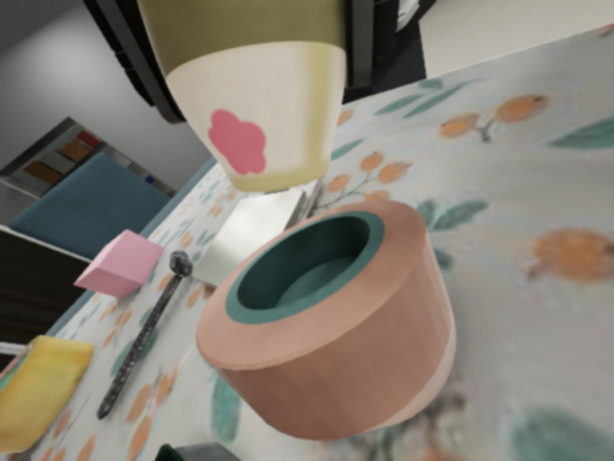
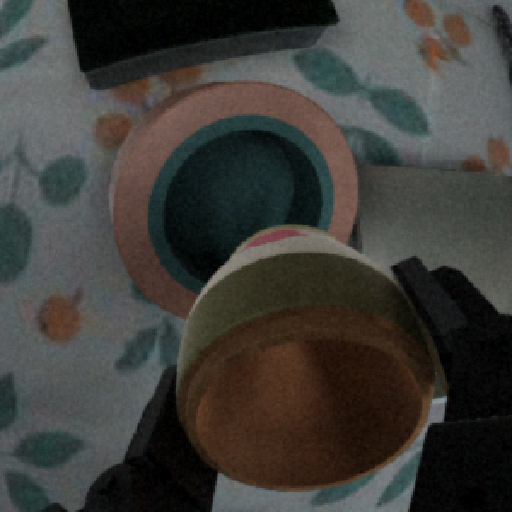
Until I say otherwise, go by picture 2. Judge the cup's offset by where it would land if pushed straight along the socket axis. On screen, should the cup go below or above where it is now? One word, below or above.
above

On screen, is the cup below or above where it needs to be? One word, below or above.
below

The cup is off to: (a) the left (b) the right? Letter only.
b

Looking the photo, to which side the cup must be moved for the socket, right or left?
Left

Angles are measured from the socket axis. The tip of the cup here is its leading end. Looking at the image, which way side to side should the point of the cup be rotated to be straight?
Left

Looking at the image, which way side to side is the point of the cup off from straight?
Right

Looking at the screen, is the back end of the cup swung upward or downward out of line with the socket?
downward
